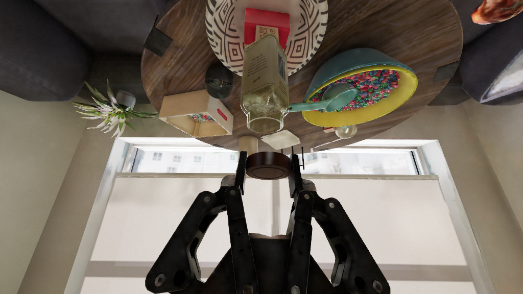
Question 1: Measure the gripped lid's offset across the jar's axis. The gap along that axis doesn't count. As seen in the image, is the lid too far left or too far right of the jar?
Too far right
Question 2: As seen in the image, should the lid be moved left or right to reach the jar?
Left
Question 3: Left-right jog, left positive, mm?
3.4 mm
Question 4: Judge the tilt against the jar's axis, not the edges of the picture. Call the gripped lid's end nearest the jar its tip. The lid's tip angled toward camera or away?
away
